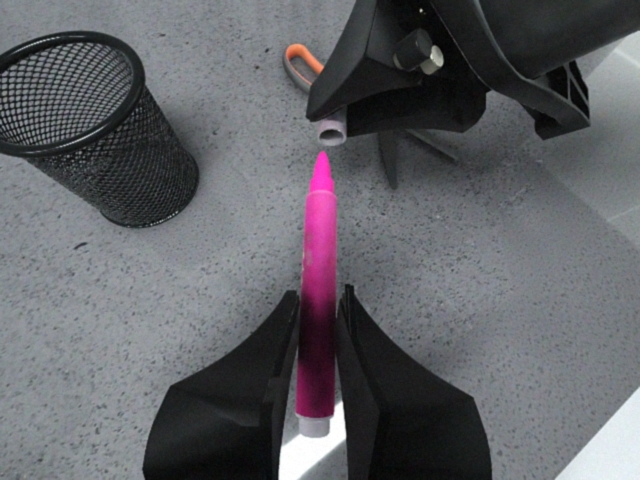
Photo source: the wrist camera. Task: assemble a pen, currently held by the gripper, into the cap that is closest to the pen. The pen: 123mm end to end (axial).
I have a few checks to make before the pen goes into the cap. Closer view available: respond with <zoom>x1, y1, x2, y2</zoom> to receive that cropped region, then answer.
<zoom>290, 110, 390, 210</zoom>
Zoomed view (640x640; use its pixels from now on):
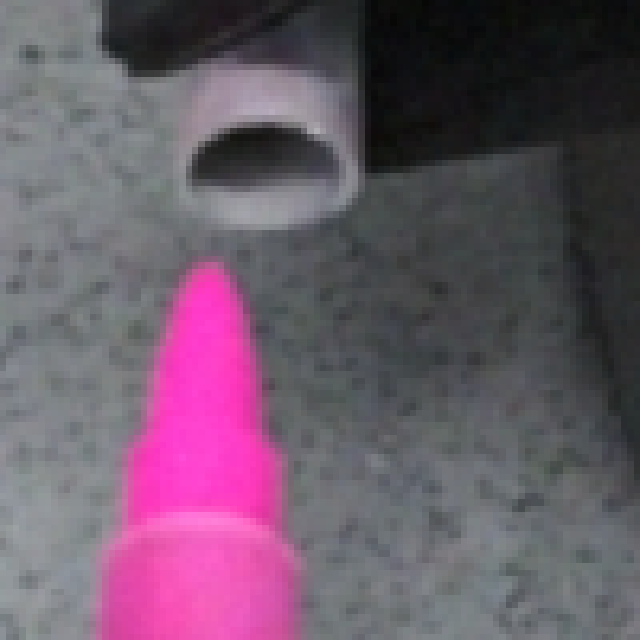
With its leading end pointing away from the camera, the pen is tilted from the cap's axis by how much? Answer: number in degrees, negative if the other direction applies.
-1
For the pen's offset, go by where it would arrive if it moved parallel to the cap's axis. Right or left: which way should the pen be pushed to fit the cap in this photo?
It should be pushed to the right.
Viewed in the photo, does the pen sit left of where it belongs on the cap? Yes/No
Yes
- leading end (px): (210, 268)
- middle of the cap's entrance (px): (264, 176)
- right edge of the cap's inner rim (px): (343, 177)
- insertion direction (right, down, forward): [0.03, -0.94, 0.33]
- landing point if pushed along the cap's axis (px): (212, 168)
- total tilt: 1°
